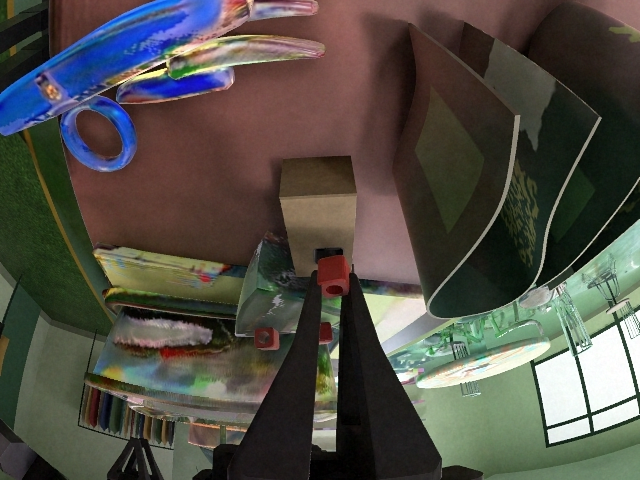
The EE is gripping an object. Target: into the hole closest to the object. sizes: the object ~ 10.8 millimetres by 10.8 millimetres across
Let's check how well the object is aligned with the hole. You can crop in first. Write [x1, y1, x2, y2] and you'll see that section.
[290, 210, 390, 310]
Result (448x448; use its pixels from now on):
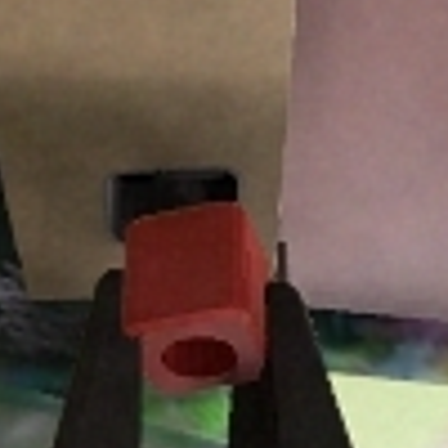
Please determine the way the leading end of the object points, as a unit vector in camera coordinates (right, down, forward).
[0.02, -0.74, 0.67]
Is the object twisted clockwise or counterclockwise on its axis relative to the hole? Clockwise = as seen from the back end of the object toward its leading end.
Counterclockwise
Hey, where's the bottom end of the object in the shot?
(197, 242)
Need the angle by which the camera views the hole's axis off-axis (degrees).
56 degrees
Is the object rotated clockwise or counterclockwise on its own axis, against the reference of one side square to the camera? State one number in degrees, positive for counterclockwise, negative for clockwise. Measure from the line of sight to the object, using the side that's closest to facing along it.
+16
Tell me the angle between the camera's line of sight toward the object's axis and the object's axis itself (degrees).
52 degrees
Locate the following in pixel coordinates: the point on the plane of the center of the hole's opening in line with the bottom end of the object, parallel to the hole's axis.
(194, 197)
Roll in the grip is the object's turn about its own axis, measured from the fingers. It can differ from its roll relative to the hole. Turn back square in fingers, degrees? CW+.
+25°
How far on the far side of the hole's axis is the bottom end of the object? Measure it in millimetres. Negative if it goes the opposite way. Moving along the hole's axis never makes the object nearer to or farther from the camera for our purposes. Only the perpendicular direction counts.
-2
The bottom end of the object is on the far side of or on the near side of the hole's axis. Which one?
Near side
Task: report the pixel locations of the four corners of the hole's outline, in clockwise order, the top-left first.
(106, 174), (238, 168), (236, 239), (113, 245)
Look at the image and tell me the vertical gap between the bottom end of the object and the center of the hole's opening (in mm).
5 mm
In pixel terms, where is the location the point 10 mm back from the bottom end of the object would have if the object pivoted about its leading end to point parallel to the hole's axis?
(204, 342)
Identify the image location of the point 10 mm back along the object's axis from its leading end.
(199, 337)
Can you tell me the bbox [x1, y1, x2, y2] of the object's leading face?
[118, 192, 273, 287]
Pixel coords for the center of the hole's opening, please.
(173, 208)
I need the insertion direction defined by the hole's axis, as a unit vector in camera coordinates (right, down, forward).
[-0.03, -0.79, 0.61]
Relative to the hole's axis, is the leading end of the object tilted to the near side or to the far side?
Far side
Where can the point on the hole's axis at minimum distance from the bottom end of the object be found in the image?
(176, 253)
